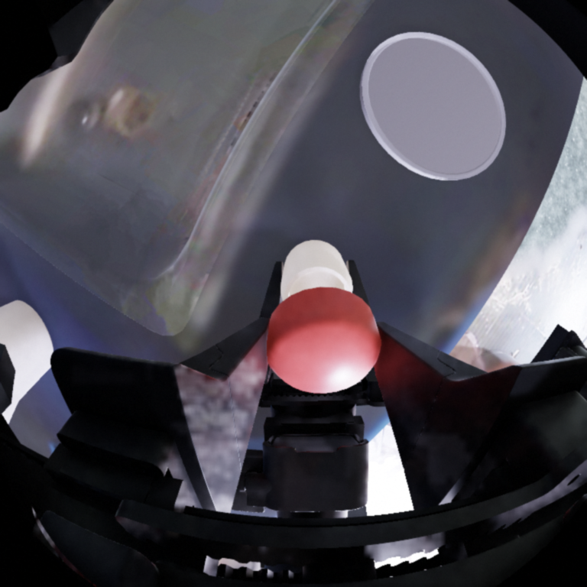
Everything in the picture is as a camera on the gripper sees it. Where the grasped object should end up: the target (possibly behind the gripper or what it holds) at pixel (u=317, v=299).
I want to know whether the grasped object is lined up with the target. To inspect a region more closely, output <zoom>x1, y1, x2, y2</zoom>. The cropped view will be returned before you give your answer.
<zoom>220, 210, 420, 410</zoom>
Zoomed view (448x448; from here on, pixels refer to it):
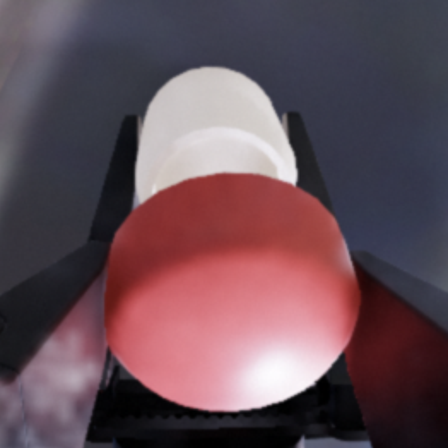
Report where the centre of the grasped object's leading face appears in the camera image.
(227, 273)
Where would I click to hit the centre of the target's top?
(218, 201)
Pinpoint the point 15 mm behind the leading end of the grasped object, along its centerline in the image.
(233, 337)
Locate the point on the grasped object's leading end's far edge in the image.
(236, 352)
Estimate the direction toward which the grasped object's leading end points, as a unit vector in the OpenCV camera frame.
[0.02, -0.56, 0.83]
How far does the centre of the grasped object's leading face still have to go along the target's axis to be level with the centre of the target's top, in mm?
34.3 mm
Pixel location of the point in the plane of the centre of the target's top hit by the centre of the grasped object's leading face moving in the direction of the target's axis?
(219, 201)
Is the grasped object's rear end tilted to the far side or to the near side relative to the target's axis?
Far side
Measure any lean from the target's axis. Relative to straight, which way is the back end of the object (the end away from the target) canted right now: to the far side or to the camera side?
Far side
